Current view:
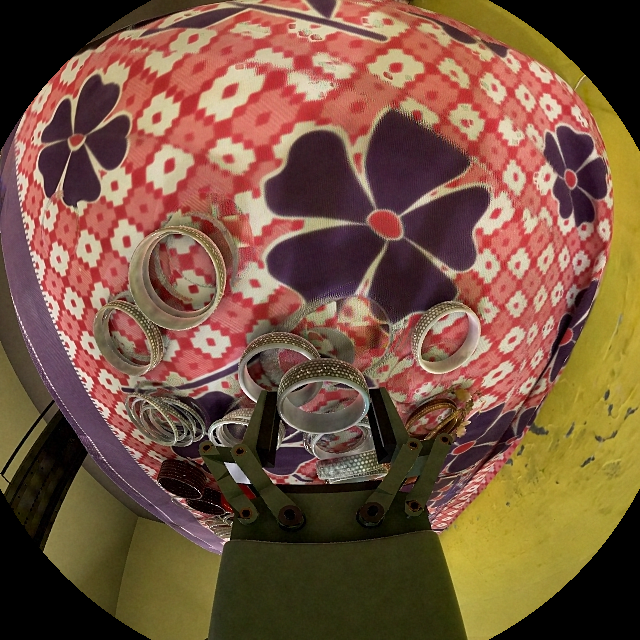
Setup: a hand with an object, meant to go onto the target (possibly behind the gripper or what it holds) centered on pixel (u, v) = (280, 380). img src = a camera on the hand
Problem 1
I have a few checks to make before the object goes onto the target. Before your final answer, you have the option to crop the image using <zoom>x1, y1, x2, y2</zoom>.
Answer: <zoom>190, 300, 440, 550</zoom>
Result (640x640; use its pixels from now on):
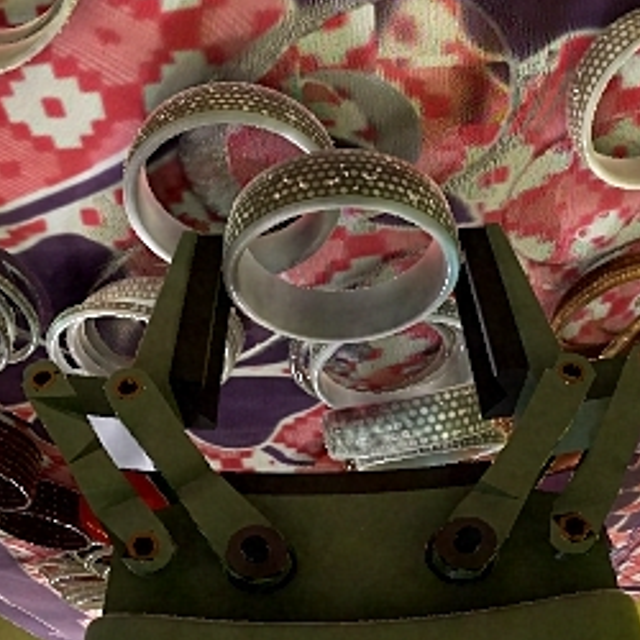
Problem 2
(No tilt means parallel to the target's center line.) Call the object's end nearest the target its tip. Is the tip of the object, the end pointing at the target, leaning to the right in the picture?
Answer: Yes
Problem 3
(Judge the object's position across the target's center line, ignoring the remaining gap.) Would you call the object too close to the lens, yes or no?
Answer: No
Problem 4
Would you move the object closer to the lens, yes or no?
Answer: Yes
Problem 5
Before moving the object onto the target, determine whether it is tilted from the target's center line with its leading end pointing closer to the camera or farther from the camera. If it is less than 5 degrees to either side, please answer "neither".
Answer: closer
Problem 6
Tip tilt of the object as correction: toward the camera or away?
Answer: As correction, the tip should be tilted 6° away from the camera.
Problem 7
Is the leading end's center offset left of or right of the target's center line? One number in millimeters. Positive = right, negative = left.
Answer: 31.2
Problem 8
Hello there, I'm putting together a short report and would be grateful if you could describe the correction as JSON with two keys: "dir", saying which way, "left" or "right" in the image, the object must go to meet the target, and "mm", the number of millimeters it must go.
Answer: {"dir": "left", "mm": 31.2}
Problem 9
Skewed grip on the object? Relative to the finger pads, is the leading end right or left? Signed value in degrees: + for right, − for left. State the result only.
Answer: 0
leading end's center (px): [339, 230]
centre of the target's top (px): [231, 206]
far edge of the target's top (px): [239, 283]
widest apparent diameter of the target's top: 219 px
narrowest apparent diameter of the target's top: 168 px
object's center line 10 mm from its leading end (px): [340, 257]
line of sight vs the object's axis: 48 degrees
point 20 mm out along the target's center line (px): [227, 253]
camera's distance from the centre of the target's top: 18.7 cm
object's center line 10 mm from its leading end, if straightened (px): [343, 254]
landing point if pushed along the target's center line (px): [338, 218]
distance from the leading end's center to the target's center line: 31.8 mm
